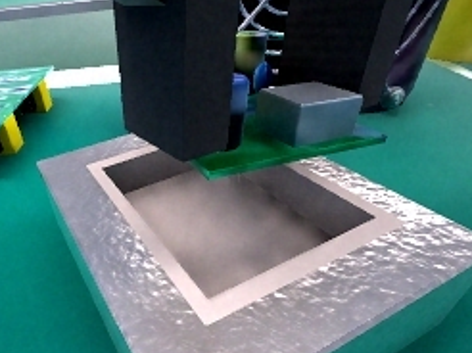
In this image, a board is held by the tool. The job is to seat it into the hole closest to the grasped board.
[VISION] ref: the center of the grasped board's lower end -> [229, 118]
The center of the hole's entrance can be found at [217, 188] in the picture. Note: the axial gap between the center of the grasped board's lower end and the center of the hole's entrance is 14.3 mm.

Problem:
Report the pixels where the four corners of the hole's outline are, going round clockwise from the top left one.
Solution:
[101, 168], [222, 129], [376, 217], [208, 299]
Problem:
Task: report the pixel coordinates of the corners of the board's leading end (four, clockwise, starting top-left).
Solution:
[120, 101], [240, 85], [386, 142], [207, 180]
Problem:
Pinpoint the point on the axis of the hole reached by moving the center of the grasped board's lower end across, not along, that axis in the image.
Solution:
[219, 131]
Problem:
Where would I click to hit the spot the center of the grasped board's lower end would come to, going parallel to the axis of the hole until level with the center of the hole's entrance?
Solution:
[225, 174]
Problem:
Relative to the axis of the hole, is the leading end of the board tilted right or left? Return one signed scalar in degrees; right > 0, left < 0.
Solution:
-3
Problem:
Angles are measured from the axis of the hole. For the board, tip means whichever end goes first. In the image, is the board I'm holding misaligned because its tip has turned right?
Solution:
No
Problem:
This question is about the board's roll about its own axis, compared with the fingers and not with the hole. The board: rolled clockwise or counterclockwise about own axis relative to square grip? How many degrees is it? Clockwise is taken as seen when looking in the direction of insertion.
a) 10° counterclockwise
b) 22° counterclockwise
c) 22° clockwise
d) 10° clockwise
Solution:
d
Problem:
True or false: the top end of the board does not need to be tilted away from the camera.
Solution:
True
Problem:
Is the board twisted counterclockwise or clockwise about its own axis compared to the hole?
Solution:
clockwise
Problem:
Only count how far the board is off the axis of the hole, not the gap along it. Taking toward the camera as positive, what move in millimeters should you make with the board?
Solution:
6.4 mm
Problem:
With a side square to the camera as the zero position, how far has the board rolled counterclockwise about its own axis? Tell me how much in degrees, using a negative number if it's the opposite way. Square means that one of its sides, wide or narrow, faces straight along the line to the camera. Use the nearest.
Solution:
33
